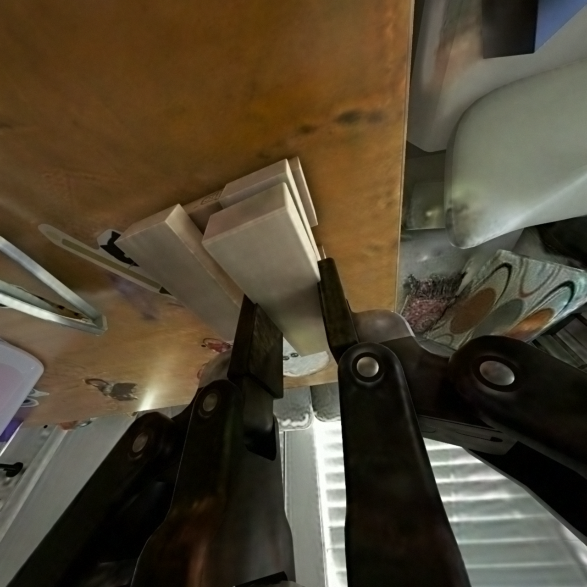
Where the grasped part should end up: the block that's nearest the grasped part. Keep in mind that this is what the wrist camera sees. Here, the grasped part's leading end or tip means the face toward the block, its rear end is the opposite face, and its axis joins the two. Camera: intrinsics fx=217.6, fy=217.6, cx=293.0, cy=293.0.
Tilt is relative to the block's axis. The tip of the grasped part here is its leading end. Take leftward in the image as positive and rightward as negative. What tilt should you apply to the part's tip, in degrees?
-3°
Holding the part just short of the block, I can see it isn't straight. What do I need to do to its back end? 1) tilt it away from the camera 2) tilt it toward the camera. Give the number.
2
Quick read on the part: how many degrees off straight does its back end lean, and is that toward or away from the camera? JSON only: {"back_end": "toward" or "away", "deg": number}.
{"back_end": "away", "deg": 3}
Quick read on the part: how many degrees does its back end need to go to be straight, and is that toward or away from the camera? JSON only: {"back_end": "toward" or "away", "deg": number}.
{"back_end": "toward", "deg": 3}
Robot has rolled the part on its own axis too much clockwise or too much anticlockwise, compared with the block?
anticlockwise
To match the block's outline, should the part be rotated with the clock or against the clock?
with
